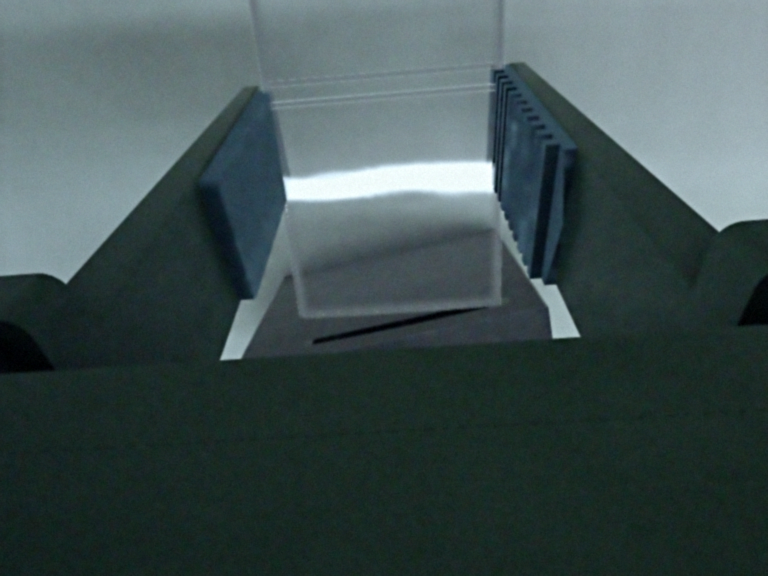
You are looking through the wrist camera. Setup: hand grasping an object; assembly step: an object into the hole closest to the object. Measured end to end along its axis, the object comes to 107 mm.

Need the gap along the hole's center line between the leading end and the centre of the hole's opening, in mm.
7 mm

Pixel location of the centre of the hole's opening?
(404, 322)

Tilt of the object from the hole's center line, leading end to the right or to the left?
left

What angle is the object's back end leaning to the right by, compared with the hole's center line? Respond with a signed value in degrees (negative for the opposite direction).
9

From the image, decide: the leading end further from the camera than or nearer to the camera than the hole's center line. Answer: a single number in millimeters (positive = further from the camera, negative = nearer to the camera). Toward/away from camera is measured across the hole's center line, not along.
-7

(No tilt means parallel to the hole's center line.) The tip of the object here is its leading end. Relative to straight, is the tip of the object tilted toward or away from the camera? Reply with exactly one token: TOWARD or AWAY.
AWAY

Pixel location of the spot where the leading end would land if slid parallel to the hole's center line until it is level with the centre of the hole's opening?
(405, 334)

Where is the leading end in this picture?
(399, 312)

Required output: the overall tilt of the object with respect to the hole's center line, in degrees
10°
